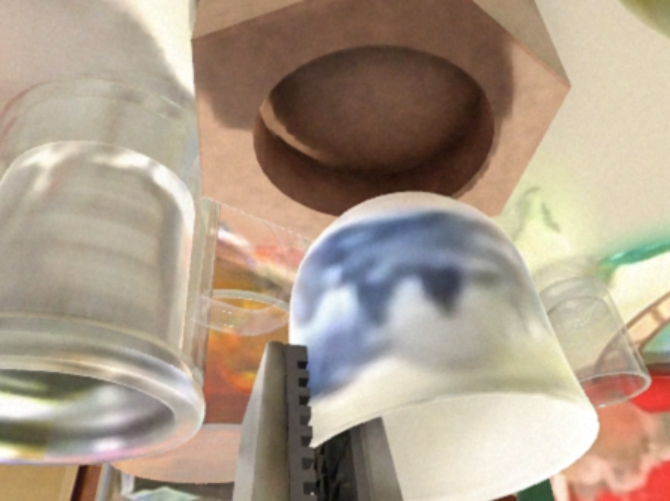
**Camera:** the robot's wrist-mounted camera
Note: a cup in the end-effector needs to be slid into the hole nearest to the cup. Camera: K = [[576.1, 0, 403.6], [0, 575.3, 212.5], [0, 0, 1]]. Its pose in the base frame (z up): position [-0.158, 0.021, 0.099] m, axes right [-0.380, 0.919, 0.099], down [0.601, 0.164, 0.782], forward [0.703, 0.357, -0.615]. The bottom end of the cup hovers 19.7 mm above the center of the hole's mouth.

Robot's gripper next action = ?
Tilt the cup's tail end 3.2° to the left and 4.6° away from the viewer, pivoting on its leading end. Shift the cup 3 mm to the left and 18 mm toward the viewer. Then guide it straight in.

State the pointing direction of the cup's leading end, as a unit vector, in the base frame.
[0.10, -0.02, -1.00]

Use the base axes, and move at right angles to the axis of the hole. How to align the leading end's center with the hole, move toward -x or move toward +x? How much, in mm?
-x, 14 mm

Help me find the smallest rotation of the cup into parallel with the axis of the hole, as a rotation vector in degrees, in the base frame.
[1, 6, 0]

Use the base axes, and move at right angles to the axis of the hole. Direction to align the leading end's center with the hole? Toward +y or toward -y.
-y

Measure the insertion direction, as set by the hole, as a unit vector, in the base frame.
[0.00, 0.00, -1.00]
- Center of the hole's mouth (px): (376, 146)
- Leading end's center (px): (400, 244)
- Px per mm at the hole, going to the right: 3.8
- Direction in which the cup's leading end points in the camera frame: [-0.15, -0.72, 0.67]
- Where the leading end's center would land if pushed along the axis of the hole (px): (393, 188)
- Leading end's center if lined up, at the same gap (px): (381, 204)
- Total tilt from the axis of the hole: 5.6°
